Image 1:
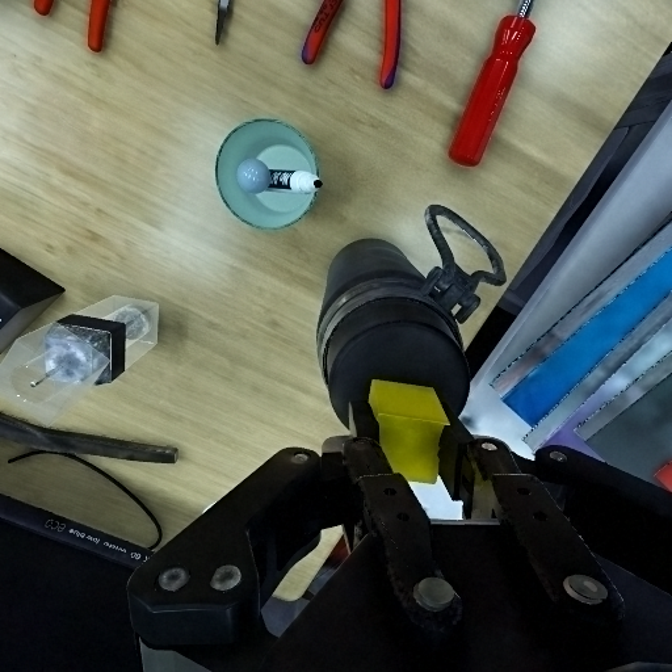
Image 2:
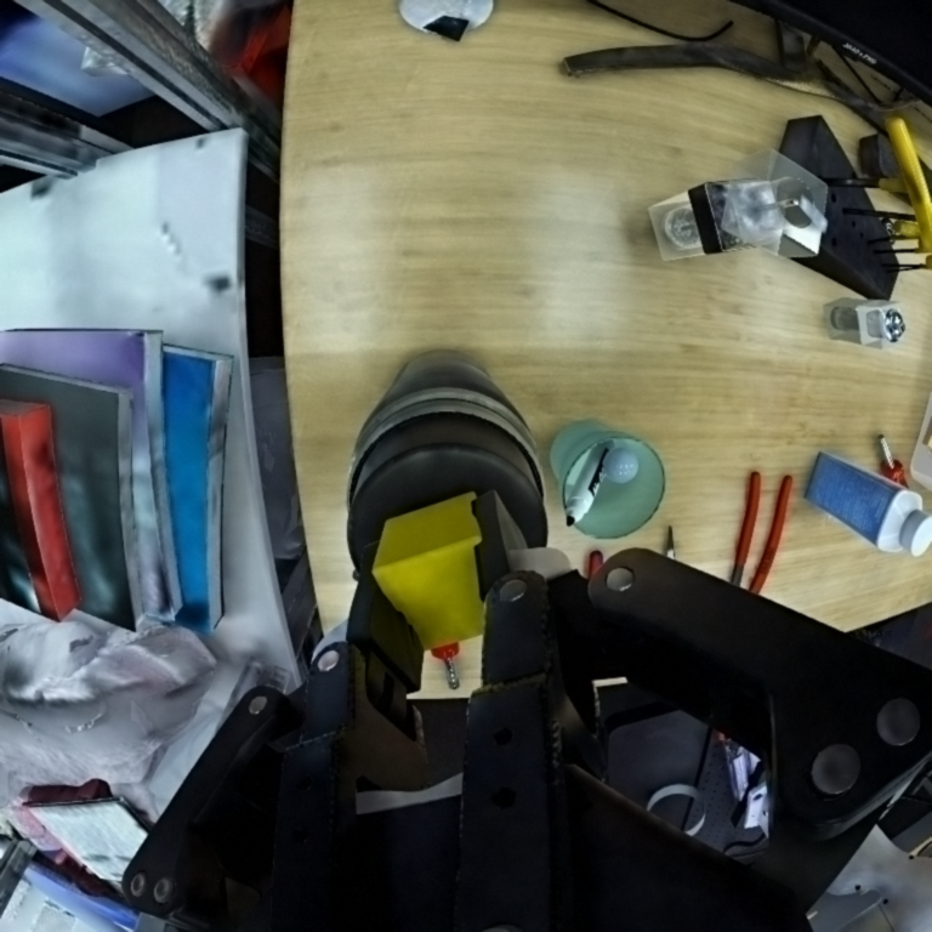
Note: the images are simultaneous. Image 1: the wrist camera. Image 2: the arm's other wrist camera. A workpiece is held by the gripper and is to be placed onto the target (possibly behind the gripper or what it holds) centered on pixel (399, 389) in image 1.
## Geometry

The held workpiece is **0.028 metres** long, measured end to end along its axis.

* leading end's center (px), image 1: [397, 410]
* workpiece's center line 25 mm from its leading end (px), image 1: [405, 444]
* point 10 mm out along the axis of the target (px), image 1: [403, 400]
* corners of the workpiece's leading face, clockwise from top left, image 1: [371, 378], [434, 385], [421, 441], [362, 434]
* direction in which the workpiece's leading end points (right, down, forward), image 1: [0.02, -0.34, 0.94]
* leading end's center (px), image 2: [446, 544]
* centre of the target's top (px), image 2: [447, 544]
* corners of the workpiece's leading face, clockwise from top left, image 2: [385, 519], [473, 487], [505, 567], [422, 595]
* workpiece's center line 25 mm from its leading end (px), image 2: [447, 593]
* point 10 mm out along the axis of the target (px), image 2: [448, 561]
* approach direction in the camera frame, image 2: [-0.05, -0.32, 0.95]
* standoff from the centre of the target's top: 9.9 mm
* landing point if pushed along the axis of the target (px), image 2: [446, 529]
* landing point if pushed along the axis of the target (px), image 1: [394, 399]

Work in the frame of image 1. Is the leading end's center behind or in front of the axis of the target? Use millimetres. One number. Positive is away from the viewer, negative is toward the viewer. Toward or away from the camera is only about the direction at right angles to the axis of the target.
4.1

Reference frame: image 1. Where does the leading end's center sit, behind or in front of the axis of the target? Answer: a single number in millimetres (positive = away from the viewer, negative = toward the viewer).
4.1

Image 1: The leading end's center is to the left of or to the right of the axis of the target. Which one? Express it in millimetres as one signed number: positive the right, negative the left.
-3.4

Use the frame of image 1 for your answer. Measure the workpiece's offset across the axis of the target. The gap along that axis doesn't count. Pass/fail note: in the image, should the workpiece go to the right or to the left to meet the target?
To the right

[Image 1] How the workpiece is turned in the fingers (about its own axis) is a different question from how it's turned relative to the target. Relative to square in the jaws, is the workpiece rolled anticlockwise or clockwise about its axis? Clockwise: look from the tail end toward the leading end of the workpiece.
clockwise
